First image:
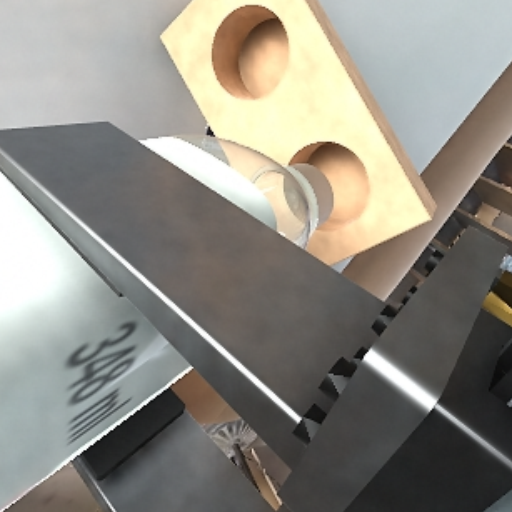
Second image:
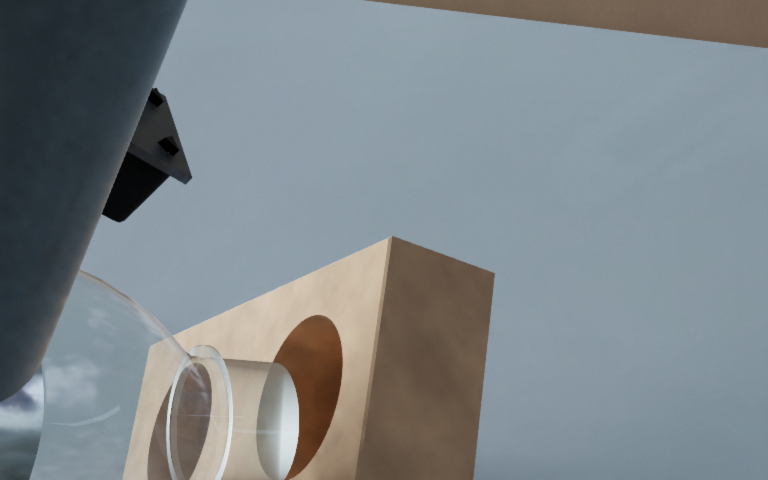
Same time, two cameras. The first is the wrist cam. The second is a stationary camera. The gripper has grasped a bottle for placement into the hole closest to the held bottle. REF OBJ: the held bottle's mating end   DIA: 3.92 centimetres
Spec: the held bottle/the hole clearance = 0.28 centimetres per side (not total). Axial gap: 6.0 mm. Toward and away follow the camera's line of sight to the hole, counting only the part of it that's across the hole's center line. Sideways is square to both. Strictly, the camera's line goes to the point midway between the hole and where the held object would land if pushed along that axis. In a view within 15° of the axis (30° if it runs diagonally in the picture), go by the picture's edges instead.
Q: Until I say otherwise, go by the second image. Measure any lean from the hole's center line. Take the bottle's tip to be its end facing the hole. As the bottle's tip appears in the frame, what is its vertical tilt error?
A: Tip tilted up
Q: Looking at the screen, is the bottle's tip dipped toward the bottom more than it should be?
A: No
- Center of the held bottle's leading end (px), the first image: (304, 196)
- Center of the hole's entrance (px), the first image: (324, 187)
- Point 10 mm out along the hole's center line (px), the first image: (317, 190)
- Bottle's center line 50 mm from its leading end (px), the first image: (236, 225)
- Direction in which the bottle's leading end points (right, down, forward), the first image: [0.59, -0.26, 0.77]
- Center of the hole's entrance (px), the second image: (297, 396)
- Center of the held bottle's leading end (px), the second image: (270, 425)
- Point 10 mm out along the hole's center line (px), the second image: (264, 387)
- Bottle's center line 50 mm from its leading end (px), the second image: (81, 418)
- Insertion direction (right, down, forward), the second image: [0.83, 0.30, 0.46]
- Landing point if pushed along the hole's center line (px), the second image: (290, 431)
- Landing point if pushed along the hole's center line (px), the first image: (308, 194)
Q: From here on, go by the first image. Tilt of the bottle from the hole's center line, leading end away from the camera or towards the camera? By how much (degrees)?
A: Towards, 11°
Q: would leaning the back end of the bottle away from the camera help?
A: no
